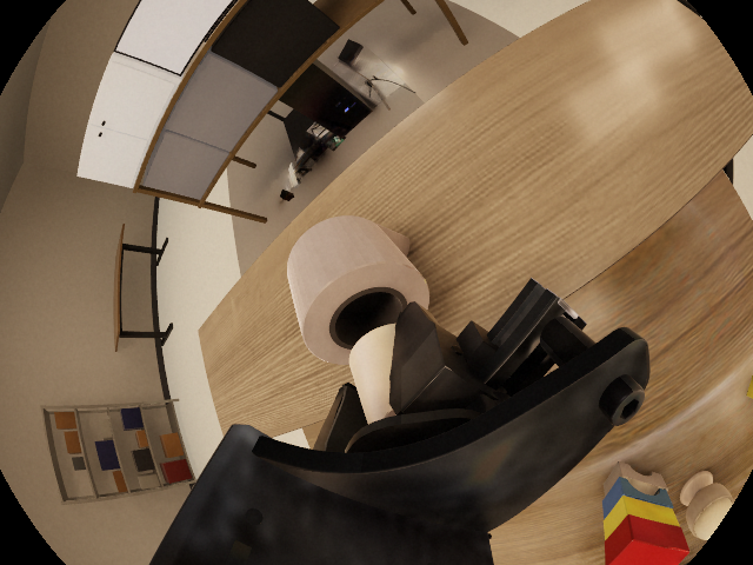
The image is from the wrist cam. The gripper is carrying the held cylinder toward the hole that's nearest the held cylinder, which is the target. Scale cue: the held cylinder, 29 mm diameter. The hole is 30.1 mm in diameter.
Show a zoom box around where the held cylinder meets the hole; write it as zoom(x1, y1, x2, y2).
zoom(310, 270, 460, 420)
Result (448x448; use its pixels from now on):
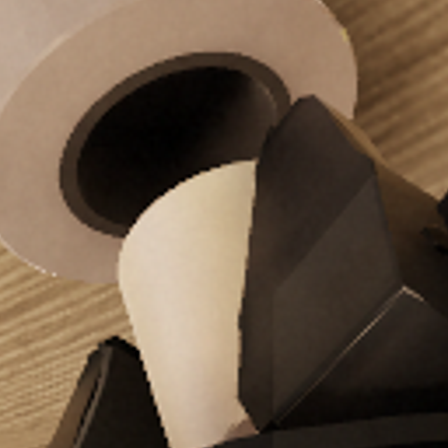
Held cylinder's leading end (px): [232, 248]
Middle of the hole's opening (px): [180, 153]
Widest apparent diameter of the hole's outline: 215 px
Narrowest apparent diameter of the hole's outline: 141 px
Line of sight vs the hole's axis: 49°
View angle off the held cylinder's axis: 50°
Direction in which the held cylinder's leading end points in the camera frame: [-0.28, -0.52, 0.81]
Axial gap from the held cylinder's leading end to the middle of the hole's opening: 19.9 mm
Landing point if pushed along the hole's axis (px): [175, 142]
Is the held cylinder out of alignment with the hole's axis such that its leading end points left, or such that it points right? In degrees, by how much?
3° right
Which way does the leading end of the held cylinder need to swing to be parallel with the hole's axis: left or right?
Left
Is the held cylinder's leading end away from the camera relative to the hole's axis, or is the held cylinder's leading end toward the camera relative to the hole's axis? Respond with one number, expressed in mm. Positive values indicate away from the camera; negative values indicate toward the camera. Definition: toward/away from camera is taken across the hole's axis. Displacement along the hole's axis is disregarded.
-2.4
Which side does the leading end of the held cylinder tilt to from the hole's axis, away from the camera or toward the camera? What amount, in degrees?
6° away
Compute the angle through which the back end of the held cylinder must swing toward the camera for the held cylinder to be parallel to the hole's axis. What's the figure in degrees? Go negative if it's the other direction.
-6
